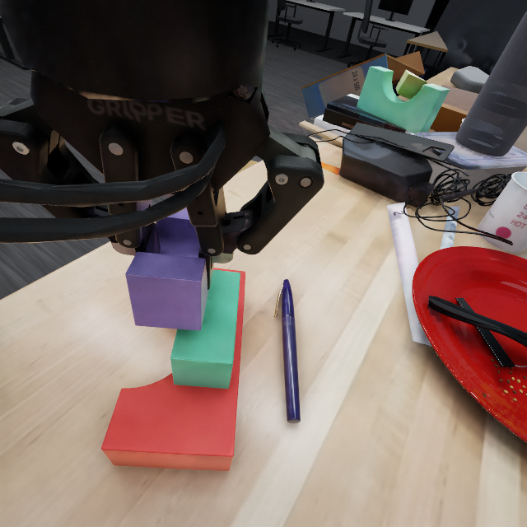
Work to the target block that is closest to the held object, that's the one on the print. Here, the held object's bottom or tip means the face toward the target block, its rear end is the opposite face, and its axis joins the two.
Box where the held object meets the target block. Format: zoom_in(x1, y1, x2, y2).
zoom_in(70, 200, 300, 430)
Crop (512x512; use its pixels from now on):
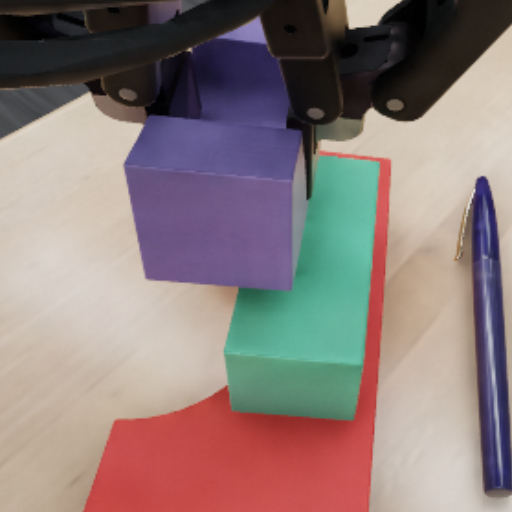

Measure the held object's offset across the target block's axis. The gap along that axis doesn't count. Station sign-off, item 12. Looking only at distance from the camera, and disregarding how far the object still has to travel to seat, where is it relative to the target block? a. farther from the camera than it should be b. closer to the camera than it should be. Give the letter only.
a

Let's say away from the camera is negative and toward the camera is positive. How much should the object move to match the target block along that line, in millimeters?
+14.6 mm

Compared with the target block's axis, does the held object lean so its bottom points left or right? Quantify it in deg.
Left, 1°

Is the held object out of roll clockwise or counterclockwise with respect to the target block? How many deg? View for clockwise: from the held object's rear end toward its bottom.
0°

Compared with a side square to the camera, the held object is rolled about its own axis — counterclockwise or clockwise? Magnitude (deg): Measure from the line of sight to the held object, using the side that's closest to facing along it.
Clockwise, 12°

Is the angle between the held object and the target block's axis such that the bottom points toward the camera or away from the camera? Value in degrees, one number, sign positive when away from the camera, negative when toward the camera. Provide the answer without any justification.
-6

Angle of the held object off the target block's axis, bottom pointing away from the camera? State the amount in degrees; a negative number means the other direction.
-6
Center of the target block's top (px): (312, 242)
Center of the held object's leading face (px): (248, 187)
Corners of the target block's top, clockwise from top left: (271, 148), (381, 159), (365, 364), (221, 354)
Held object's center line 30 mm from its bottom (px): (245, 106)
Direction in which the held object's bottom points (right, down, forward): [-0.14, 0.78, 0.61]
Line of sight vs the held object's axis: 48°
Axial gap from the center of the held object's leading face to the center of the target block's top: 9.2 mm
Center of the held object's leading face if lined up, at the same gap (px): (313, 223)
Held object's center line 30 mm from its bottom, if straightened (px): (242, 114)
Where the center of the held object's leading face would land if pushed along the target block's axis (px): (249, 207)
